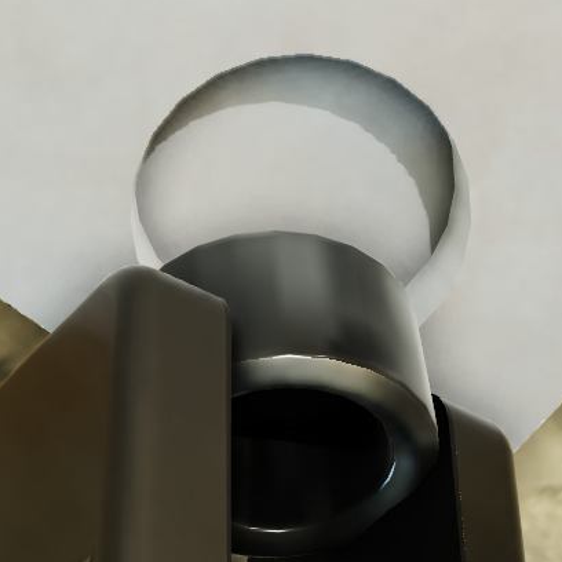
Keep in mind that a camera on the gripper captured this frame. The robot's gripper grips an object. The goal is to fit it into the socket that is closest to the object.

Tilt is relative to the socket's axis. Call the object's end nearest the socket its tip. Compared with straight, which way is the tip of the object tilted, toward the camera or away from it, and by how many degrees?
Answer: Toward the camera, 20°

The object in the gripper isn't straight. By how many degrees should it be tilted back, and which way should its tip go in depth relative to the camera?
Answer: 20°, tip away from the camera

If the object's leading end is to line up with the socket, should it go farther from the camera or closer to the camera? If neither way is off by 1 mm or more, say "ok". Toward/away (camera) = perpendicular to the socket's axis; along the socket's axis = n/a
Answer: Closer

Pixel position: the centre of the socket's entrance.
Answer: (303, 219)

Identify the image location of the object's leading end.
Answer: (270, 334)

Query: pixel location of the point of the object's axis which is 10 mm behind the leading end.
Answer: (282, 447)

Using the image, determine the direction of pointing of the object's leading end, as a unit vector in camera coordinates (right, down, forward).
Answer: [-0.10, -0.68, 0.73]

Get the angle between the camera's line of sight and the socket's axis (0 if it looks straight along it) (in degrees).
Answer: 22

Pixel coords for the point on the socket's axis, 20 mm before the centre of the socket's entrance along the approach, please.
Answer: (328, 347)

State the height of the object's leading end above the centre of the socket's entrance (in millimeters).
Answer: 5

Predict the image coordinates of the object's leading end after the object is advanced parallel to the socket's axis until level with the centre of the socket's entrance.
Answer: (266, 300)

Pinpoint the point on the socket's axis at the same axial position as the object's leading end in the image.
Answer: (309, 249)
